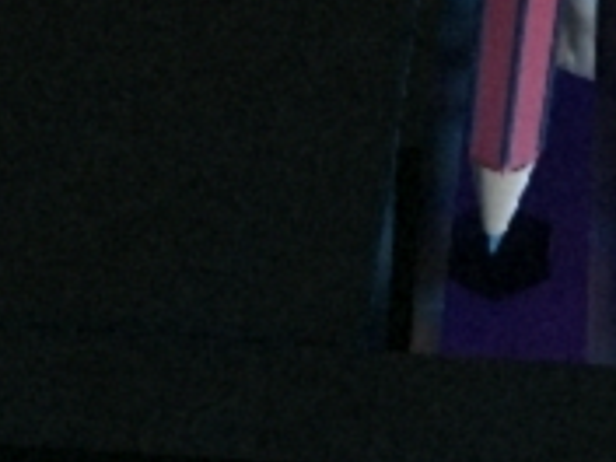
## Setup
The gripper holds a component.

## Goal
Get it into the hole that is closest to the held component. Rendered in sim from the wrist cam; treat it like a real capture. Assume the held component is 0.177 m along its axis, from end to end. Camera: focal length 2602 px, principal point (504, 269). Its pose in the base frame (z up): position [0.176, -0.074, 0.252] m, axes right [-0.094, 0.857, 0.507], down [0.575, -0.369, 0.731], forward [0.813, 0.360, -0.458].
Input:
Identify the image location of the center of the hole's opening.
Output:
(496, 249)

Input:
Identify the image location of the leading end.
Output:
(491, 250)

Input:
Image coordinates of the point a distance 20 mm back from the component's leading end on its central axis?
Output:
(504, 141)

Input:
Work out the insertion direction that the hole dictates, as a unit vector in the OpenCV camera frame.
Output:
[-0.05, 0.56, 0.83]

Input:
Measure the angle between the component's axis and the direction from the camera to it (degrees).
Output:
28

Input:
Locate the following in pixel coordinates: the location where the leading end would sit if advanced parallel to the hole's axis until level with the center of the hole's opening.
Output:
(491, 256)

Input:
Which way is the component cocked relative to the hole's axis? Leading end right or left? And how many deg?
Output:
1 degree left

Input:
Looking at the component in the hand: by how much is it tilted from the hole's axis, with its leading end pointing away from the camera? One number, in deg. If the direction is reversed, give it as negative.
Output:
7

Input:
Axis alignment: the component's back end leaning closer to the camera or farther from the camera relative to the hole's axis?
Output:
Closer

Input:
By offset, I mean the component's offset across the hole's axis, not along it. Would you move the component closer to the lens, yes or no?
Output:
No

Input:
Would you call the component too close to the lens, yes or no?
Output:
Yes

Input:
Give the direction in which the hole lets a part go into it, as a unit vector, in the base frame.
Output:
[1.00, 0.05, 0.00]

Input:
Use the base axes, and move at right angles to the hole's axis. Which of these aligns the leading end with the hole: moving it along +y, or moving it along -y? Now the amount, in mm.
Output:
0.8 mm +y

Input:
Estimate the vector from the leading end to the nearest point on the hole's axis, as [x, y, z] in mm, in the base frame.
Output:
[0.0, 0.8, -0.4]

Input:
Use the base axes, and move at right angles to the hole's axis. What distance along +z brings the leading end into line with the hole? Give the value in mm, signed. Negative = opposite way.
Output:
-0.4

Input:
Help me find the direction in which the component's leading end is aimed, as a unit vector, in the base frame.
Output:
[0.99, 0.10, -0.10]

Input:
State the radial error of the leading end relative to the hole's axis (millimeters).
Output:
0.9
